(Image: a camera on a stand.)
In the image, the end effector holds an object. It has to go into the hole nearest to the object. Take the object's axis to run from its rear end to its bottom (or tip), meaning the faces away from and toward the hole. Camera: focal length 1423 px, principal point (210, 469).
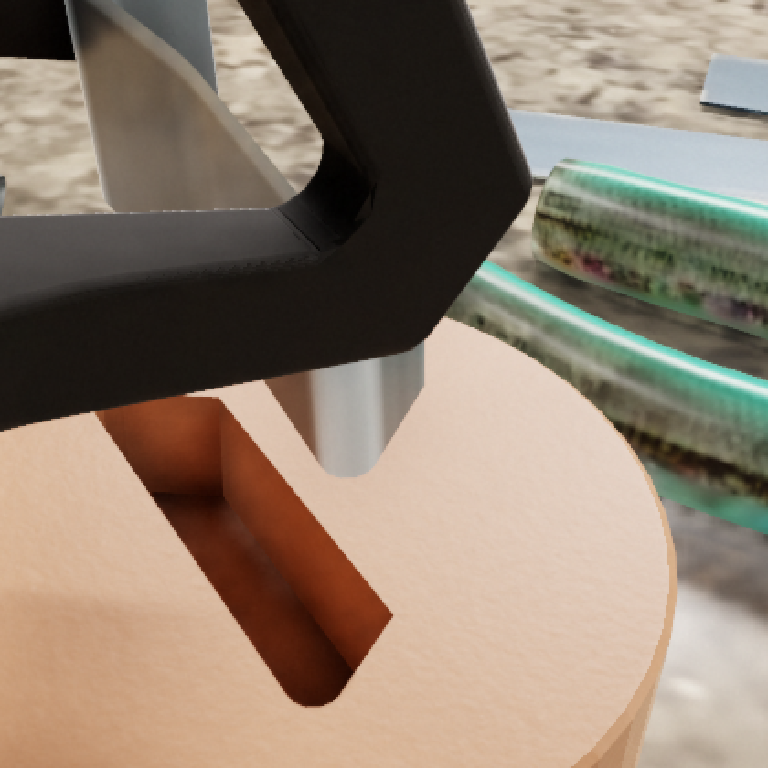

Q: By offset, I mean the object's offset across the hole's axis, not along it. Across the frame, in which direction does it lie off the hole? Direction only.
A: right
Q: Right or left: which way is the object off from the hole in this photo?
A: It's off to the right.
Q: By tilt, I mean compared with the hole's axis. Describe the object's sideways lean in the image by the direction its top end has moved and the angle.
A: Left, 4°
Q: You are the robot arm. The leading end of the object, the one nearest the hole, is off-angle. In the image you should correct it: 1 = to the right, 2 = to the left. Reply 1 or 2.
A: 2
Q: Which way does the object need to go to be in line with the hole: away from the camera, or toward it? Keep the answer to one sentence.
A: It needs to go toward the camera.
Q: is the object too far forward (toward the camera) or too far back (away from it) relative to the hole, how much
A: too far back, 1.3 mm
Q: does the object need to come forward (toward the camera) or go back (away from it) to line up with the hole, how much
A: forward, 1.3 mm
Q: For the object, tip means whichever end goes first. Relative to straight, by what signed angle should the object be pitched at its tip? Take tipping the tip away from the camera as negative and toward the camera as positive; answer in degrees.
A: +4°
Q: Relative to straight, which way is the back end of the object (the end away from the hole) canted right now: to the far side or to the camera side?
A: Camera side
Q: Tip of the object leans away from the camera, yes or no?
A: Yes
